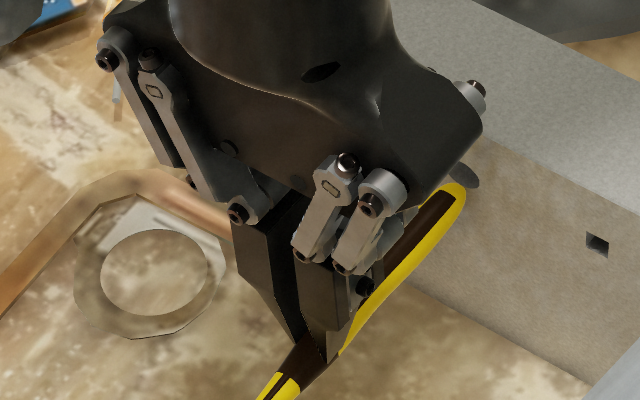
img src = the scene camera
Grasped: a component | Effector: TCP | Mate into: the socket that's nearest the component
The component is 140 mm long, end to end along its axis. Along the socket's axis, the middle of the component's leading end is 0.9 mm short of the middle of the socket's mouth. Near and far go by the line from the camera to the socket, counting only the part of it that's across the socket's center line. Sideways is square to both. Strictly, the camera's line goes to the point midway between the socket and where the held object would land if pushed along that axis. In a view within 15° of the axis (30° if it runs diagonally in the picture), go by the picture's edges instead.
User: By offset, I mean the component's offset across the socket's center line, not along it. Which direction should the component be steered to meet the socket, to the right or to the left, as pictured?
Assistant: It should be steered to the left.
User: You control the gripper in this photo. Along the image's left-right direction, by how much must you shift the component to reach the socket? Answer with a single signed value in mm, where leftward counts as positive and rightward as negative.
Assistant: +2.1 mm
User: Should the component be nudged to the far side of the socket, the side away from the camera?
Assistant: No
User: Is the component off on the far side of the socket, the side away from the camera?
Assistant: Yes
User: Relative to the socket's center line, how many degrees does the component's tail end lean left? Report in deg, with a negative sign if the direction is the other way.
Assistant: 0.1
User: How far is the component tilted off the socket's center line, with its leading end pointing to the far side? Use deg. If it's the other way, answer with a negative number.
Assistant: -1.3
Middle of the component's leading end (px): (459, 187)
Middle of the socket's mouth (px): (461, 173)
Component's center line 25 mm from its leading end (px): (408, 245)
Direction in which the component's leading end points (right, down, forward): [0.60, -0.66, 0.45]
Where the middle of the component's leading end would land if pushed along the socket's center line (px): (461, 184)
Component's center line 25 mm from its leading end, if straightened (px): (408, 245)
